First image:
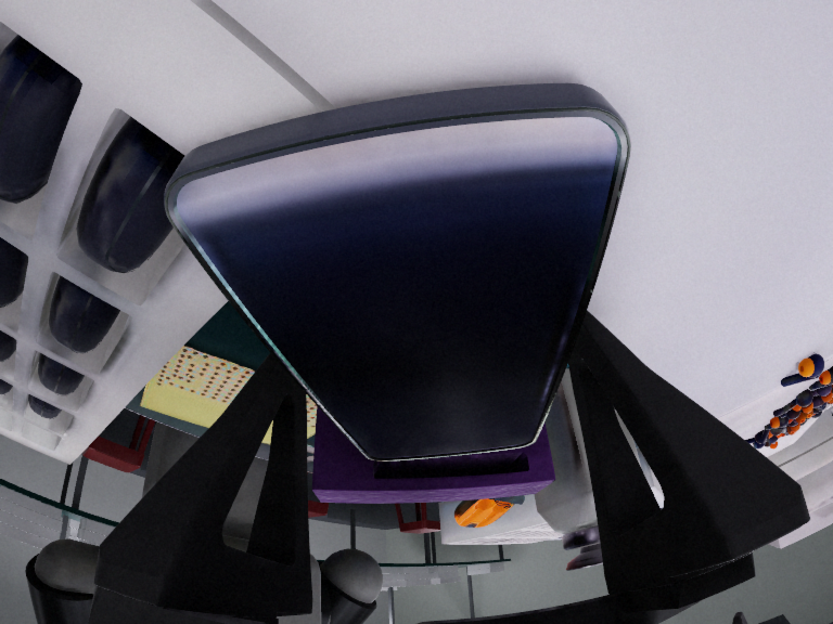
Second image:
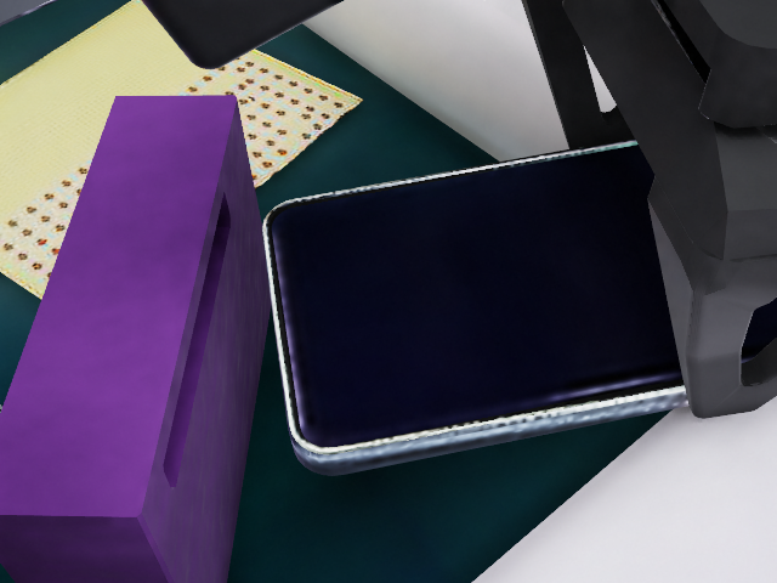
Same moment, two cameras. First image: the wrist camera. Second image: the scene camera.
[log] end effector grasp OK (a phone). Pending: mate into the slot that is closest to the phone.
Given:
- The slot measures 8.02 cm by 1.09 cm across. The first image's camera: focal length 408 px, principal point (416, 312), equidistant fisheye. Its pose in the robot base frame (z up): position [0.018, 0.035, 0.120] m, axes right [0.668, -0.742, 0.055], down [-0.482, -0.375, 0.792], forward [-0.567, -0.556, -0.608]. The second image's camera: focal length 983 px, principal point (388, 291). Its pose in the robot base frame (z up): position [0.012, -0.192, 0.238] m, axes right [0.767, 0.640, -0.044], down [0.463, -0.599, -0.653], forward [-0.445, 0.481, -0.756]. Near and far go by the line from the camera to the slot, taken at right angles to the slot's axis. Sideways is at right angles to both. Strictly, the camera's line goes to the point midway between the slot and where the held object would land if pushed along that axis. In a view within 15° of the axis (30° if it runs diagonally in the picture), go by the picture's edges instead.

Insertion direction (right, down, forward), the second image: [-1.00, 0.00, 0.06]
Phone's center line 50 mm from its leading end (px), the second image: (484, 292)
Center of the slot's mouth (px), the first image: (453, 466)
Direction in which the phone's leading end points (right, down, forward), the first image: [0.14, 0.57, 0.81]
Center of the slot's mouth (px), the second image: (201, 327)
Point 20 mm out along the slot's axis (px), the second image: (288, 328)
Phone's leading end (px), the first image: (451, 447)
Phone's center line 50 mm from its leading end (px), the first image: (442, 409)

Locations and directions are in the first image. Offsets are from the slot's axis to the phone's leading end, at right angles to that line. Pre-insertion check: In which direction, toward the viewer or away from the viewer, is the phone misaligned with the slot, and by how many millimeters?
Away from the viewer, 3 mm

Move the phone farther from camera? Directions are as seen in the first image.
No
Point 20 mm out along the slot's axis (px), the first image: (460, 454)
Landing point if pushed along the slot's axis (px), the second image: (208, 331)
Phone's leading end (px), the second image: (276, 331)

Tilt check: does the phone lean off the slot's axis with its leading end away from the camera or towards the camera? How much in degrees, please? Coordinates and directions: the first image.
Away, 8°

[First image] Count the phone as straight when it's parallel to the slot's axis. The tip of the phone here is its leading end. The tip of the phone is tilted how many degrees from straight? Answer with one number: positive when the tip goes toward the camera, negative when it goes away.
-8°

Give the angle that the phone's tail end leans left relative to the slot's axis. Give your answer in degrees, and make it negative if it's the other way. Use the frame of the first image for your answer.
10

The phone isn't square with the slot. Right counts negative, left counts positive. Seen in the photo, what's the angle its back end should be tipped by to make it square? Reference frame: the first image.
-10°
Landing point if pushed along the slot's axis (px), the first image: (446, 457)

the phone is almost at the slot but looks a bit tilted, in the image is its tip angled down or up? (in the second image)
its tip is angled down.

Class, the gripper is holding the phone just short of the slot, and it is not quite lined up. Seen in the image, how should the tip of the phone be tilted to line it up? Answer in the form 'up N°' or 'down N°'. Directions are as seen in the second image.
up 11°
